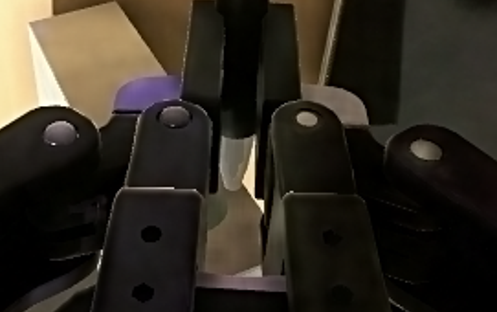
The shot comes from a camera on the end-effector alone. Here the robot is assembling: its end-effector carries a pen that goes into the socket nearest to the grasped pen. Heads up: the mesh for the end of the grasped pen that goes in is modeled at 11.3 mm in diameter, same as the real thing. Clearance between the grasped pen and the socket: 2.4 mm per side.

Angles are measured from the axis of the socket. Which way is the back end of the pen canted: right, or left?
It's canted right.

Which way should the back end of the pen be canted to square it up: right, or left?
It should be canted left.

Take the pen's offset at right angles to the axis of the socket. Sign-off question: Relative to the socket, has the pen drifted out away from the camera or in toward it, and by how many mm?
In toward the camera, 2.9 mm

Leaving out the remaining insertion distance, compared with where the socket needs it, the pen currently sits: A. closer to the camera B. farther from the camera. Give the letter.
A
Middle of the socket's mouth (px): (193, 207)
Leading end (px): (232, 185)
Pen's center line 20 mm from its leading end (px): (236, 113)
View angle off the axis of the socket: 47°
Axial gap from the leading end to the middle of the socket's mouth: 8.7 mm
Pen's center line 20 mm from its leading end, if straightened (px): (230, 113)
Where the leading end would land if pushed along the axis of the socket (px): (233, 214)
